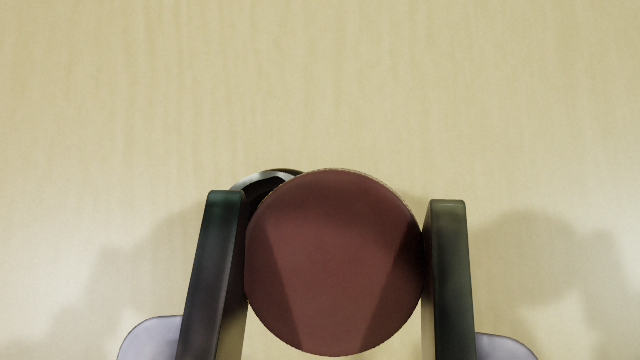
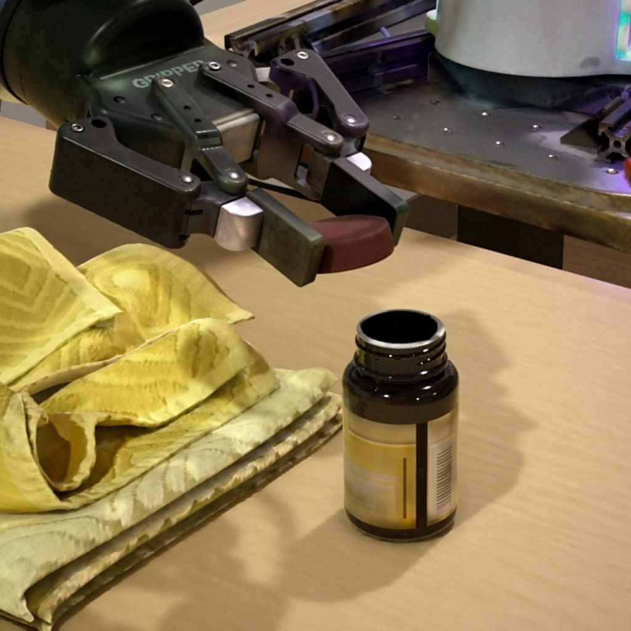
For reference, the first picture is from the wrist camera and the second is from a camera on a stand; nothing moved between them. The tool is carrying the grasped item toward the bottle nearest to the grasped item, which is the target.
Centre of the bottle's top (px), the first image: (268, 225)
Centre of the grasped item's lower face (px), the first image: (334, 256)
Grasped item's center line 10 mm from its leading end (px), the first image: (331, 263)
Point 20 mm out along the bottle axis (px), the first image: (254, 217)
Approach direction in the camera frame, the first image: [0.08, 0.20, 0.98]
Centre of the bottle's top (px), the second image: (400, 327)
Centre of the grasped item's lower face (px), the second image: (340, 256)
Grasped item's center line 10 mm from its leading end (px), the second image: (336, 231)
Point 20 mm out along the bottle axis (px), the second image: (400, 280)
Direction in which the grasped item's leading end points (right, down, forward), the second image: [0.16, 0.94, 0.30]
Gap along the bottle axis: 35 mm
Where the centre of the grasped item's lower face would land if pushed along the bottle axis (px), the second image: (341, 338)
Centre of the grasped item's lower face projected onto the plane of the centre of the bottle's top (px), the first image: (340, 262)
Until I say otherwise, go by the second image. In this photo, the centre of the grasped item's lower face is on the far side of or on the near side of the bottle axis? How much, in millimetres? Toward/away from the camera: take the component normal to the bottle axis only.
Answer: 10 mm to the near side
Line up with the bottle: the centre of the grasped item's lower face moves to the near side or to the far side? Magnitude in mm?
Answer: 10 mm to the far side
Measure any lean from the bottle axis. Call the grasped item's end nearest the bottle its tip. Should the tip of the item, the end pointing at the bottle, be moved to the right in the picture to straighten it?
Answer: No
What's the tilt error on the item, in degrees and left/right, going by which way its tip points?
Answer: 8° right
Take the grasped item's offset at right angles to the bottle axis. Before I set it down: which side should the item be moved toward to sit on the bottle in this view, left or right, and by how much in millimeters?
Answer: Right, 23 millimeters
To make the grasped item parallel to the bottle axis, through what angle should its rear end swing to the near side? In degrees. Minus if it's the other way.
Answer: +7
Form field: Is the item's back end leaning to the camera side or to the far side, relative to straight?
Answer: The back end leans 7° to the far side.
